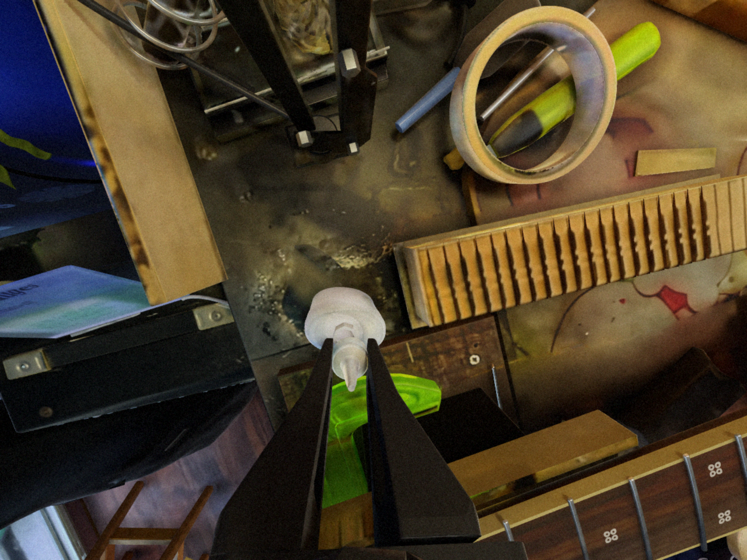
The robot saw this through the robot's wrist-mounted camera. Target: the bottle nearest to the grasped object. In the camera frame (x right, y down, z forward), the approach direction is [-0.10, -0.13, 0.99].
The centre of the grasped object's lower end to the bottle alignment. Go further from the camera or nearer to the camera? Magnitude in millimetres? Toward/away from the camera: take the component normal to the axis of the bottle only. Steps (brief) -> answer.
Leading end at (349, 354), bottle at (345, 338)
Gap along the axis ≈ 15.1 mm
Pushed straight on, it lands at (348, 343)
Its miss has a component of 5.8 px further from the camera
Scale that way ≈ 1.93 px/mm
Offset = 5.8 / 1.93 = 3.0 mm
=> nearer, 3.0 mm

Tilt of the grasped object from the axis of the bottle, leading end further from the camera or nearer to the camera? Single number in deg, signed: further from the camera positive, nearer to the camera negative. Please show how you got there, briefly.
Leading end at (349, 354)
30 mm back along its center line: (351, 382)
If it were straight, that would be at (352, 382)
The difference has a component of 1.0 px nearer to the camera
At about 2.59 px/mm, that's 1.0 / 2.59 = 0.4 mm
Its rear end leans asin(0.4 / 30) = 1° that way, so its leading end points further from the camera
=> 1

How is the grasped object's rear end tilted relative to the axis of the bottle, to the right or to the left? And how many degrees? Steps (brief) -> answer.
Leading end at (349, 354)
30 mm back along its center line: (351, 382)
If it were straight, that would be at (352, 382)
The difference has a component of 1.0 px to the left
At about 2.74 px/mm, that's 1.0 / 2.74 = 0.4 mm
Its rear end leans asin(0.4 / 30) = 1° that way, so its leading end points to the right
=> left, 1°

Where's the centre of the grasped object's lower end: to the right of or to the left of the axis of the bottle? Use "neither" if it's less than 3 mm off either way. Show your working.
Leading end at (349, 354), bottle at (345, 338)
Gap along the axis ≈ 15.1 mm
Pushed straight on, it lands at (348, 343)
Its miss has a component of 3.4 px to the right
Scale that way ≈ 2.0 px/mm
Offset = 3.4 / 2.0 = 1.7 mm
=> neither

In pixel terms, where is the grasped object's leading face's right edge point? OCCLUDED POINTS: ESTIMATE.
(367, 352)

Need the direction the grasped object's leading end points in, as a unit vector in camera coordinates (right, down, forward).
[-0.09, -0.12, 0.99]
